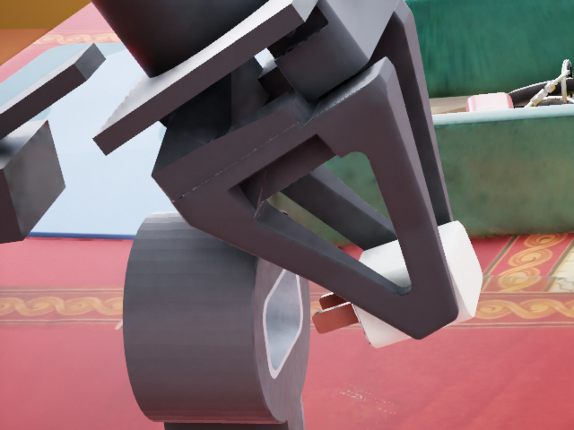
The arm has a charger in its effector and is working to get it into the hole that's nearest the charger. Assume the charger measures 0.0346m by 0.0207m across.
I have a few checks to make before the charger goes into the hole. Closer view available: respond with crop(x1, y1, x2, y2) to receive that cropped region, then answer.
crop(230, 90, 570, 430)
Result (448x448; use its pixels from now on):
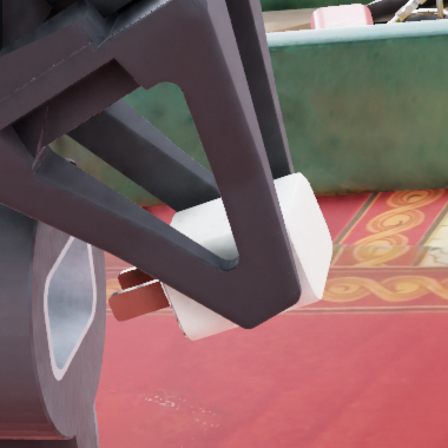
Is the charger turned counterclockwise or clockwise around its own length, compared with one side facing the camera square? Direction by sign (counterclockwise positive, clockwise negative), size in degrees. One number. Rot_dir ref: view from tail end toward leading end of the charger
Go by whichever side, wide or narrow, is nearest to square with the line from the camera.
19
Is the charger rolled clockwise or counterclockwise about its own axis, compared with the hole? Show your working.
Across its leading end, its midline runs from [111, 285] to [122, 310]
Matched to the hole, that would run from [111, 285] to [122, 309]
So it's rolled about 2° clockwise
=> clockwise
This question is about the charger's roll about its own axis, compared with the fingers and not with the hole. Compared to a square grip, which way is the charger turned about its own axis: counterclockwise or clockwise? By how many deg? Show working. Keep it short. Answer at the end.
Across its leading end, its midline runs from [111, 285] to [122, 310]
Square in the fingers, that would run from [111, 285] to [122, 309]
So it's rolled about 1° clockwise
=> clockwise, 1°
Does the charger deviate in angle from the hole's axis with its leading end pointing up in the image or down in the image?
down
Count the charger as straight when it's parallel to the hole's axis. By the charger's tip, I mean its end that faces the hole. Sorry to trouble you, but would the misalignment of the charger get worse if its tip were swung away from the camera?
Yes
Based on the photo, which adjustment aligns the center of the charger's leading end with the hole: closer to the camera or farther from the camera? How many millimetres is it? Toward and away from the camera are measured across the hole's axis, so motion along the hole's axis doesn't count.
farther, 0.1 mm
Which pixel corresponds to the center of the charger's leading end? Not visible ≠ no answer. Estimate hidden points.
[117, 297]
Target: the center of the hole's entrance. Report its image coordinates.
[71, 298]
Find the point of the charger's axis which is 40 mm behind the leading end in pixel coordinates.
[285, 242]
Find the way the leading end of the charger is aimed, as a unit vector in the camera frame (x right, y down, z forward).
[-0.90, 0.31, 0.30]
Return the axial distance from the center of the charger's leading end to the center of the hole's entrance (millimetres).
10.6 mm
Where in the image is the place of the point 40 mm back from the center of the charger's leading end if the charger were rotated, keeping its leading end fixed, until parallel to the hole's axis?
[296, 297]
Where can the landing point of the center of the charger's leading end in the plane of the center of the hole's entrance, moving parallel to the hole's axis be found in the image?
[70, 297]
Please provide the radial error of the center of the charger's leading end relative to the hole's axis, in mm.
0.2 mm
